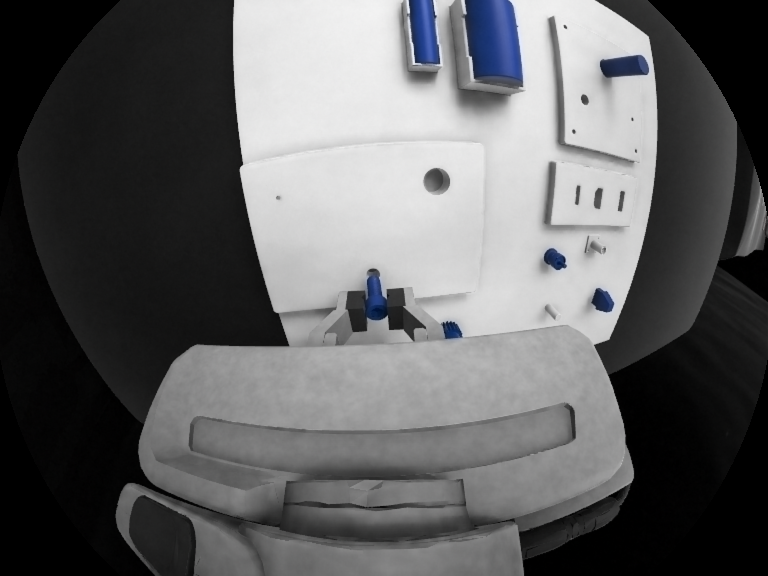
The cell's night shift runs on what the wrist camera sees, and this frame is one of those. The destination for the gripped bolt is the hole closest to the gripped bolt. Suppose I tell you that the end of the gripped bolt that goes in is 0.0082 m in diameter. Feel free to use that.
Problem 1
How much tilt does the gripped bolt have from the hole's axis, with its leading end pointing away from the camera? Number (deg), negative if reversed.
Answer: -12
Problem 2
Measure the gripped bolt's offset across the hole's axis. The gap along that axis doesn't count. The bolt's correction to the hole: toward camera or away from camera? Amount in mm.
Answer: Away from camera, 1.6 mm.
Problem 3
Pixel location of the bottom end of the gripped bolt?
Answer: [373, 280]
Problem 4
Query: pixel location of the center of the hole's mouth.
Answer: [373, 274]
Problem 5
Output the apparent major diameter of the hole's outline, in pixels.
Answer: 14
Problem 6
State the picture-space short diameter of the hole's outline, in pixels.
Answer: 12
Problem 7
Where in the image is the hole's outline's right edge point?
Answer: [379, 274]
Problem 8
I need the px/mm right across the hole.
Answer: 1.5
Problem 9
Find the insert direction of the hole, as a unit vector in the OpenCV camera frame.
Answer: [-0.09, -0.48, 0.87]
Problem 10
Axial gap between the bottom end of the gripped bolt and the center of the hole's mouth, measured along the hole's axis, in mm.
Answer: 11.4 mm
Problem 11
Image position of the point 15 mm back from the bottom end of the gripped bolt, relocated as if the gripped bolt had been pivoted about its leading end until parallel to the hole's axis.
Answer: [375, 292]
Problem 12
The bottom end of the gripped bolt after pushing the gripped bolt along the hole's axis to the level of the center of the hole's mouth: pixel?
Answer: [372, 272]
